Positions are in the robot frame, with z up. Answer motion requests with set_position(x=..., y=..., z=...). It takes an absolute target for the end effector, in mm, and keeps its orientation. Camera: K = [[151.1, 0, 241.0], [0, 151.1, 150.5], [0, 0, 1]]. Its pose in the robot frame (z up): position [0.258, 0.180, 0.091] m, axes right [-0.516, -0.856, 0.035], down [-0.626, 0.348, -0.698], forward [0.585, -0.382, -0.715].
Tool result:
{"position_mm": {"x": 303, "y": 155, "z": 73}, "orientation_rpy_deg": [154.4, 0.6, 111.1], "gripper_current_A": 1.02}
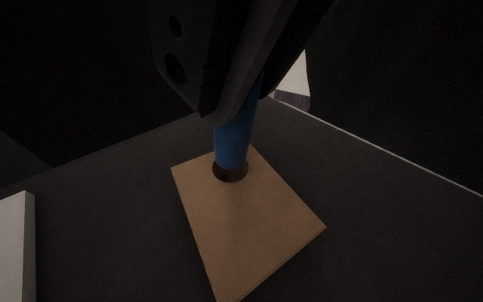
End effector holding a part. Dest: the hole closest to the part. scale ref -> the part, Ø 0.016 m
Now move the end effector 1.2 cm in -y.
set_position(x=303, y=143, z=73)
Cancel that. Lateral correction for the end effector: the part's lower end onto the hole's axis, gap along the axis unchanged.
set_position(x=303, y=155, z=73)
